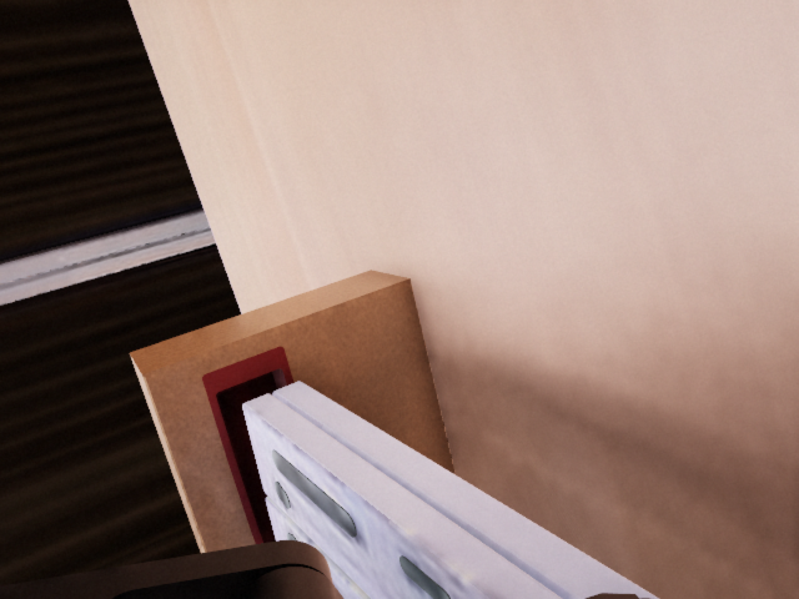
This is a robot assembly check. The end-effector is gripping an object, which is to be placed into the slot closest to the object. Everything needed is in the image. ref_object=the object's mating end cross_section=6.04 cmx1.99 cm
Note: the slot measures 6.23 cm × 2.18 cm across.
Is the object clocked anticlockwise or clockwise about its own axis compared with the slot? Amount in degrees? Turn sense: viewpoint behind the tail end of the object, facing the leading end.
2° clockwise

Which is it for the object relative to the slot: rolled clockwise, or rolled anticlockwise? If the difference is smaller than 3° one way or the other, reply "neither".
neither

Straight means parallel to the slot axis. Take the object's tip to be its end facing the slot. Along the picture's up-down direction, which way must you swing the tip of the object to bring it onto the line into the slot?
Downward

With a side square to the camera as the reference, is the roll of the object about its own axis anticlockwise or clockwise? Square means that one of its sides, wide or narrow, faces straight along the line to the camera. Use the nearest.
Clockwise

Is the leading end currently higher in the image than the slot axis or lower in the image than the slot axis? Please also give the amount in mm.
1.1 mm lower

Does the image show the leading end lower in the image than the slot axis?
Yes

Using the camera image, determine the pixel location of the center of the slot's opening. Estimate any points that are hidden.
x=276, y=469

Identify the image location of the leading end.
x=290, y=476

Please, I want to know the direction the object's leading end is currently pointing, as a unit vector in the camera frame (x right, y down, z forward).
[-0.56, -0.17, 0.81]

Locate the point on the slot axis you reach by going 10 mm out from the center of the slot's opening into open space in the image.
x=286, y=481

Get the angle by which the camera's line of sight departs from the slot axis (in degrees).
28

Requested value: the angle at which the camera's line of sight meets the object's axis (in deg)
35

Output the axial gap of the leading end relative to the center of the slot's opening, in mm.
5.0

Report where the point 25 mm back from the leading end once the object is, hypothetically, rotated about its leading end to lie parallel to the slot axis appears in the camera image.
x=319, y=509
